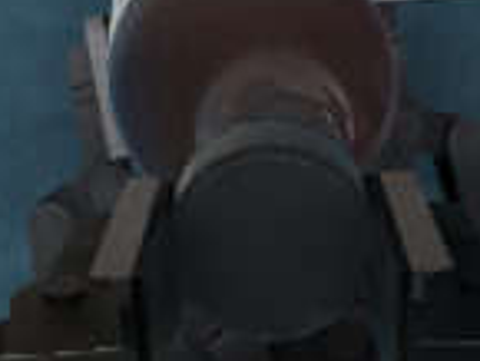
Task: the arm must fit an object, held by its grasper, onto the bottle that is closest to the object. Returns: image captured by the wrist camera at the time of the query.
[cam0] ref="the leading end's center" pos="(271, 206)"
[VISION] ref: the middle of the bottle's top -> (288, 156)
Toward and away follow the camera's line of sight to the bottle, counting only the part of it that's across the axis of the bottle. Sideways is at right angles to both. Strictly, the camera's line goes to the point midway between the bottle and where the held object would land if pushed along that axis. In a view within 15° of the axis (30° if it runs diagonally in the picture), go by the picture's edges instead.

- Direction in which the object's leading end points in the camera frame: [0.00, -0.19, 0.98]
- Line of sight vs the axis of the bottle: 21°
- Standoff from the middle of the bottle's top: 23.2 mm
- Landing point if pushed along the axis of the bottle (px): (253, 158)
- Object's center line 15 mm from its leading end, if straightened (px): (286, 245)
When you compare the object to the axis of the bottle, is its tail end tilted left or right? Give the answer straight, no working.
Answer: Left
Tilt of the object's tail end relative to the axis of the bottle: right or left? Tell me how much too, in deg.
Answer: Left, 6°
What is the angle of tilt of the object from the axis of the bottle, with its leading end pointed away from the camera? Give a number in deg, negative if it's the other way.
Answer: 7
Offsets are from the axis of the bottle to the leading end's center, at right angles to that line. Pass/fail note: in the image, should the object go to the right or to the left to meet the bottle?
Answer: To the right
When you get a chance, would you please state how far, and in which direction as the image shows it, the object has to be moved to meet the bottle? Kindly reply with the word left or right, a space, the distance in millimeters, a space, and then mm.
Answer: right 5.9 mm
